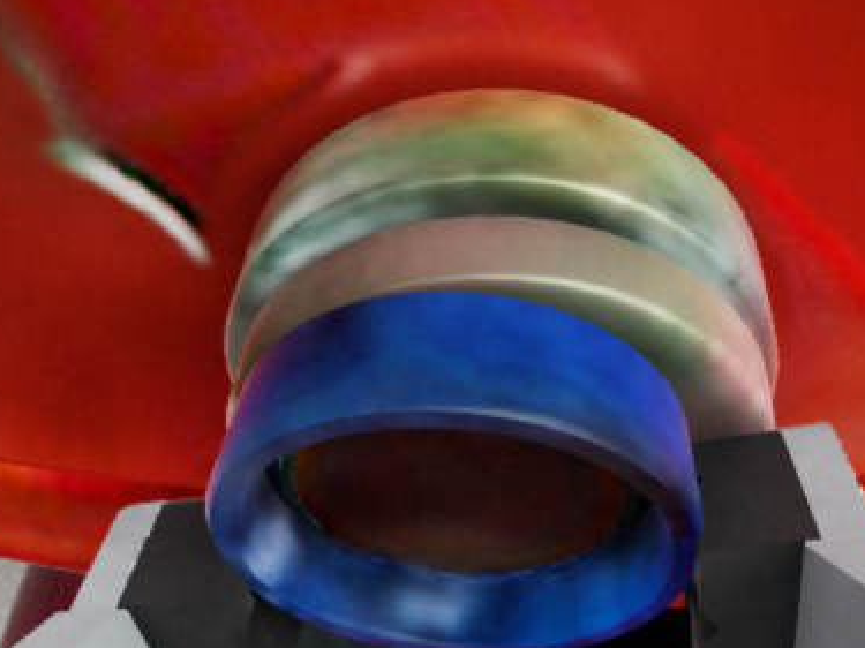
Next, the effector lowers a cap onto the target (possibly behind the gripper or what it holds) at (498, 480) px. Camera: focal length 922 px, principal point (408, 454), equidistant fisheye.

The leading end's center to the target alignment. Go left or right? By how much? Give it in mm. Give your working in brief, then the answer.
Leading end at (461, 444), target at (498, 480)
Gap along the axis ≈ 1.5 mm
Pushed straight on, it lands at (463, 430)
Its miss has a component of 39.0 px left
Scale that way ≈ 10.71 px/mm
Offset = 39.0 / 10.71 = 3.6 mm
Answer: 3.6 mm right
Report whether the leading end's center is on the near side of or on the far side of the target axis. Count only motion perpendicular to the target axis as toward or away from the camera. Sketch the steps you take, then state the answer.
Leading end at (461, 444), target at (498, 480)
Gap along the axis ≈ 1.5 mm
Pushed straight on, it lands at (463, 430)
Its miss has a component of 47.7 px to the near side
Scale that way ≈ 6.12 px/mm
Offset = 47.7 / 6.12 = 7.8 mm
Answer: near side
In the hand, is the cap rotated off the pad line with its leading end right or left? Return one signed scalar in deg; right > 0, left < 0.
5
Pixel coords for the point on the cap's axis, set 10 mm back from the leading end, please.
(452, 541)
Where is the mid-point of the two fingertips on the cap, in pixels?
(474, 512)
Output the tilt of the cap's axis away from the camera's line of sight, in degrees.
54
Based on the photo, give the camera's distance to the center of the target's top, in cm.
8.9 cm
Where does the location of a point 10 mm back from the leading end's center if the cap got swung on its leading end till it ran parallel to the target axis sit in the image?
(452, 541)
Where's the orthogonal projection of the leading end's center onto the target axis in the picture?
(497, 494)
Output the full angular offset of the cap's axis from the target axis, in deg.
0
